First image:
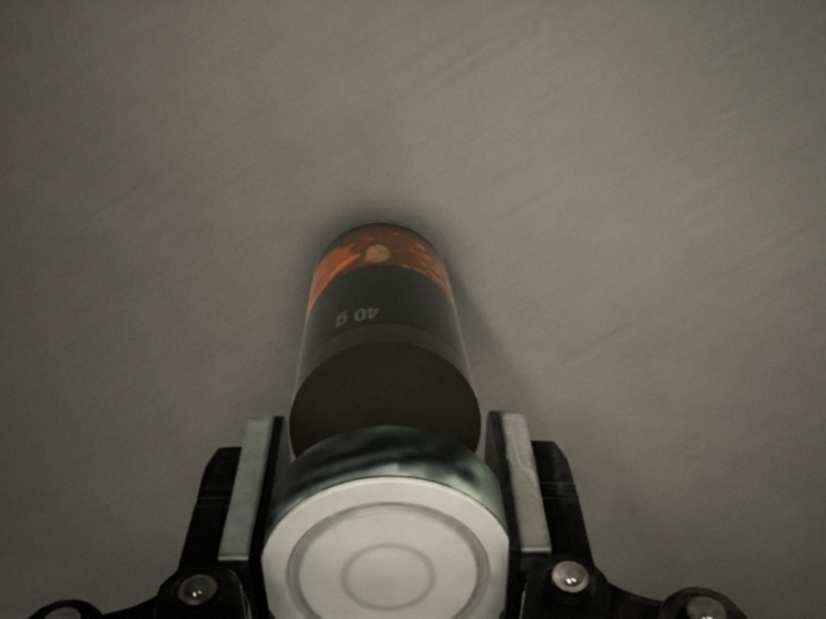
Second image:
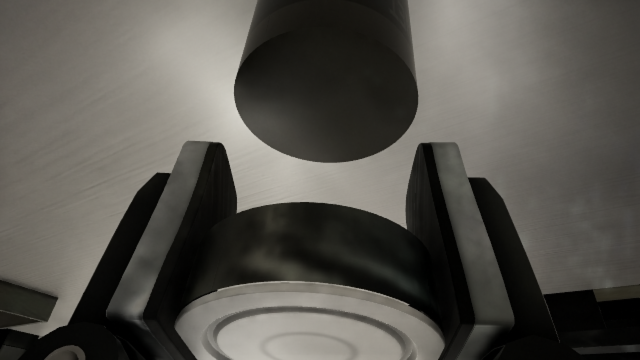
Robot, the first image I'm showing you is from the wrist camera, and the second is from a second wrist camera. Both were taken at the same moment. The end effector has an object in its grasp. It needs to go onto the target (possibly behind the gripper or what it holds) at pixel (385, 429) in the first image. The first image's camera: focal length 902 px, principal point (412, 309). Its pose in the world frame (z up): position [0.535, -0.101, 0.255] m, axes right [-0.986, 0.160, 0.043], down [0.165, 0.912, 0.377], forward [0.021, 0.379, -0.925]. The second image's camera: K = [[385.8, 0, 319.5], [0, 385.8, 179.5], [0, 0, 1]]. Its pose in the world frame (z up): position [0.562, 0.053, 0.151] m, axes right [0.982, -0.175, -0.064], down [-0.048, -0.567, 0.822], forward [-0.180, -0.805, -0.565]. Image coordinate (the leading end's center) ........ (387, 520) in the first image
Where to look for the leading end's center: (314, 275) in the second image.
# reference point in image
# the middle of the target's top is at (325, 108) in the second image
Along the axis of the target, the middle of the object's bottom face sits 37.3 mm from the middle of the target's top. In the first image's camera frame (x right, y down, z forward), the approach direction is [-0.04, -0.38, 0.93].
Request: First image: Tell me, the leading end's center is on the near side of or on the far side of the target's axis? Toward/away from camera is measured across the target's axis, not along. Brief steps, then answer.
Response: The first image: leading end at (387, 520), target at (385, 429)
The second image: leading end at (314, 275), target at (325, 108)
Let g be the gap along the axis, d the offset away from the first image's camera, and s the offset to the right in the first image
s ≈ -0.2 mm
In the first image it looks 15.4 mm out along the axis: 0.5 g + 0.87 d = 15.4
In the second image it looks 28.8 mm out along the axis: 0.71 g - 0.71 d + 0.05 s = 28.8
Solving: g = 37.0 mm, d = -3.6 mm
So: Near side

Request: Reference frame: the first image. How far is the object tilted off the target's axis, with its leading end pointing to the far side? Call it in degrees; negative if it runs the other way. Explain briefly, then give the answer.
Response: If it were straight, the object would be seen about 35° from end-on
It's seen about 44° from end-on
Its back end leans 44 - 35 = 9° to the far side, so its leading end points to the near side
So: -9
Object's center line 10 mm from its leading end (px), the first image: (388, 565)
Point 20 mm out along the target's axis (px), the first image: (387, 482)
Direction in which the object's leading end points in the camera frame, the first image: [-0.03, -0.51, 0.86]
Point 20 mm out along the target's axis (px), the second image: (319, 182)
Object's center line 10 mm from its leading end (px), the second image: (310, 333)
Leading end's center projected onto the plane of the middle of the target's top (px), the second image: (326, 119)
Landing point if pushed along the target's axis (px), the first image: (384, 414)
